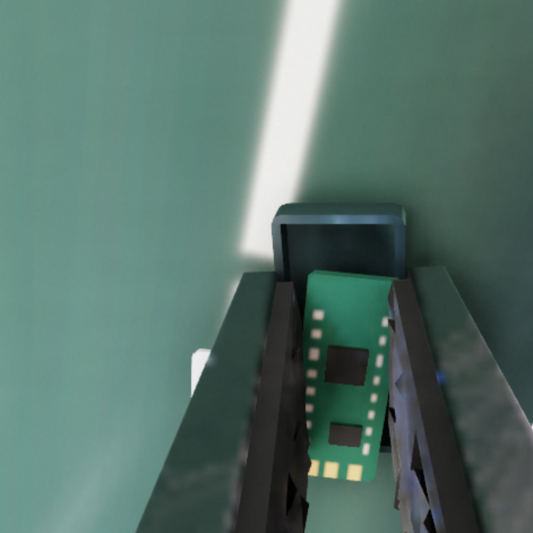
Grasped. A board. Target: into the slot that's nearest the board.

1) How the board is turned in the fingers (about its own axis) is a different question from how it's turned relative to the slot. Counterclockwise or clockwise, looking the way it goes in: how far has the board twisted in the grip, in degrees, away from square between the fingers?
clockwise, 8 degrees
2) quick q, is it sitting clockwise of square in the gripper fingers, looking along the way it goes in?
yes
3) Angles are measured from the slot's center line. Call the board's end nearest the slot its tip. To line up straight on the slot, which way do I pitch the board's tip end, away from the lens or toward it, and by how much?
Toward the lens, 3°
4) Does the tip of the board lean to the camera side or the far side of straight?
It leans to the far side, by 3°.
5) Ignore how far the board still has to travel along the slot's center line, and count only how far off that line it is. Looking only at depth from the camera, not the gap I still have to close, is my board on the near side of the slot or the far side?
It's on the far side.
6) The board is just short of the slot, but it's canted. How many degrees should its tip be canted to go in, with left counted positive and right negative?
-7°
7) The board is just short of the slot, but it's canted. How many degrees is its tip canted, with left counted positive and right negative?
+7°
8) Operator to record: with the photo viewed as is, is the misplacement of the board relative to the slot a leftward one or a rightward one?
Rightward
